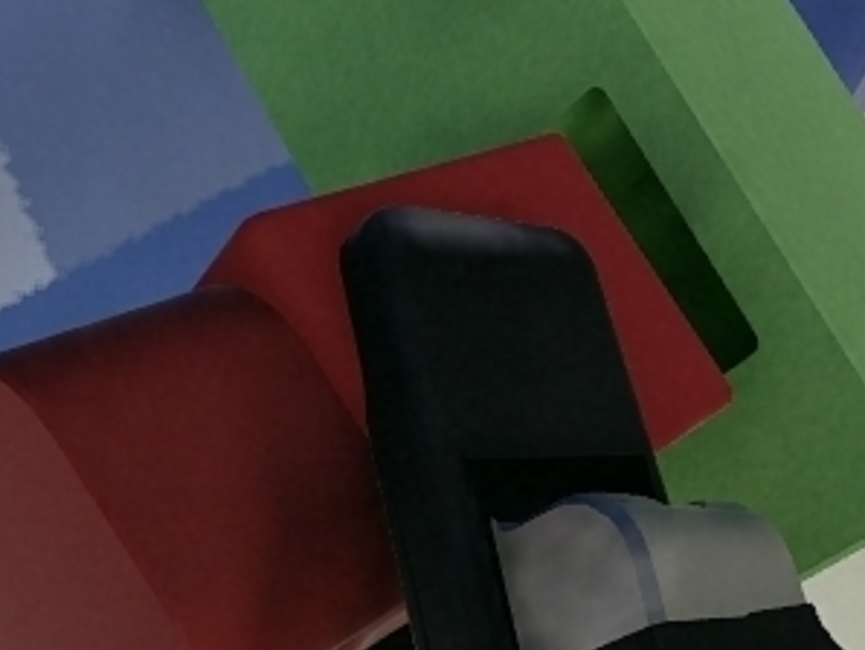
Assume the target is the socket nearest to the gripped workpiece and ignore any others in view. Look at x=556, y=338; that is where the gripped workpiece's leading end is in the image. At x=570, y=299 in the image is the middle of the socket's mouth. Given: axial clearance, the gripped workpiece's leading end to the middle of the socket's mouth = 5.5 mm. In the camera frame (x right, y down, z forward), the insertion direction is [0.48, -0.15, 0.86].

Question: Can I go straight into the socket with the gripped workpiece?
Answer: No. Tilt the gripped workpiece's back end 10.4 deg toward the top of the picture and 7.8 deg to the near side, pivoting on its leading end. Shift the gripped workpiece 4 mm toward the top of the picture and 1 mm to the far side. Then guide it straight in.
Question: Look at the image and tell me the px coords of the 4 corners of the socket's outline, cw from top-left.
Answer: x=406, y=258, x=598, y=80, x=763, y=346, x=545, y=498
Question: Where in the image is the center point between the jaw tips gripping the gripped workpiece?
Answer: x=374, y=336
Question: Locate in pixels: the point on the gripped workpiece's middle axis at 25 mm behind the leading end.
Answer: x=382, y=423
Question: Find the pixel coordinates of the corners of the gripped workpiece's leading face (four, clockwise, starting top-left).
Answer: x=558, y=125, x=740, y=397, x=554, y=519, x=401, y=288
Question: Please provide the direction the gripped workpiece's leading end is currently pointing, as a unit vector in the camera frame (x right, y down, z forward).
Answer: [0.55, -0.34, 0.76]
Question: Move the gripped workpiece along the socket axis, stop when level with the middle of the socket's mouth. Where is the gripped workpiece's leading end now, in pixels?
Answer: x=584, y=332
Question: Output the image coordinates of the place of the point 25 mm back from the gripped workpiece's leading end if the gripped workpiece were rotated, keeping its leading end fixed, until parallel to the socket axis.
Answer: x=396, y=369
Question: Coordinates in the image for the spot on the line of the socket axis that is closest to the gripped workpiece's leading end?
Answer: x=542, y=303
